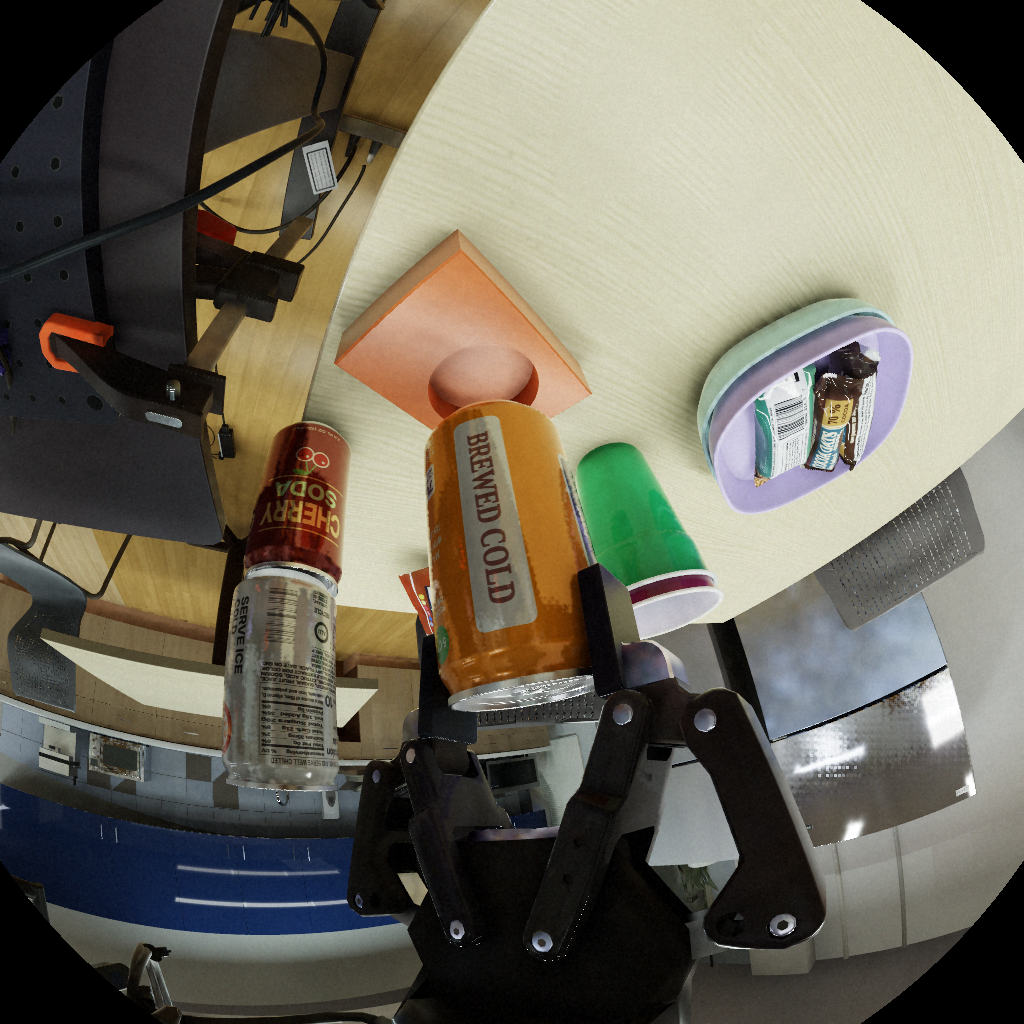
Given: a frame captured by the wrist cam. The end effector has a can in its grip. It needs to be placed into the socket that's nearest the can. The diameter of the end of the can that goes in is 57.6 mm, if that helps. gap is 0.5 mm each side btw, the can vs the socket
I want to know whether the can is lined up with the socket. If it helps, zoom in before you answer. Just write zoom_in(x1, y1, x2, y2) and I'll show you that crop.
zoom_in(160, 80, 770, 690)
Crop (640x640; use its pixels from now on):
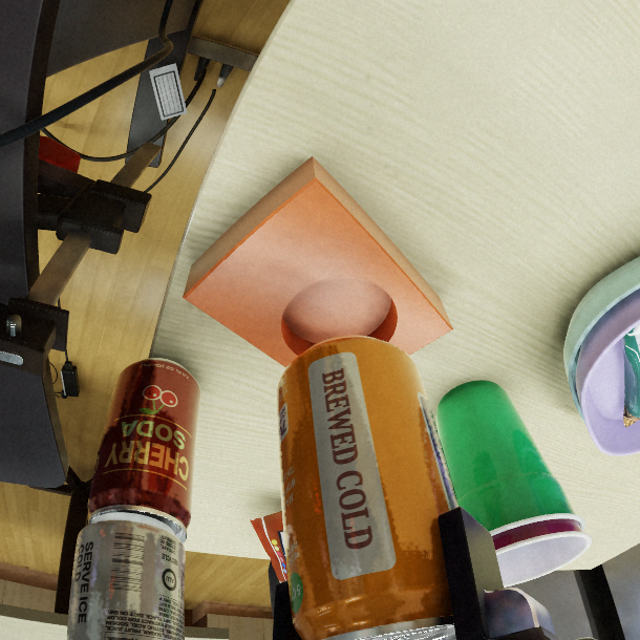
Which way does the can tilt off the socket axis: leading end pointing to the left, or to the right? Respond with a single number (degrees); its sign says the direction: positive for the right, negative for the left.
-1
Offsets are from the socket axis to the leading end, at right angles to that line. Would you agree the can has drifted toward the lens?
Yes
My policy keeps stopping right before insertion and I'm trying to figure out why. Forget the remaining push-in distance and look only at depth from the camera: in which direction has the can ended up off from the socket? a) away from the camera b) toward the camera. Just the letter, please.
b
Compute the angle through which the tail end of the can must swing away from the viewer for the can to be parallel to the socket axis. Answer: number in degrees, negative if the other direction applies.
-1
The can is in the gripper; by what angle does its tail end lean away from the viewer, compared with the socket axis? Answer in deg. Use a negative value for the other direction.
+1
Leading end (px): [346, 376]
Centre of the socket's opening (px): [339, 325]
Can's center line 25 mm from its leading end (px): [354, 425]
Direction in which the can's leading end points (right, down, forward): [-0.16, -0.84, 0.53]
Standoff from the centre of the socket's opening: 48.8 mm
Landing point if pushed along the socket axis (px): [334, 304]
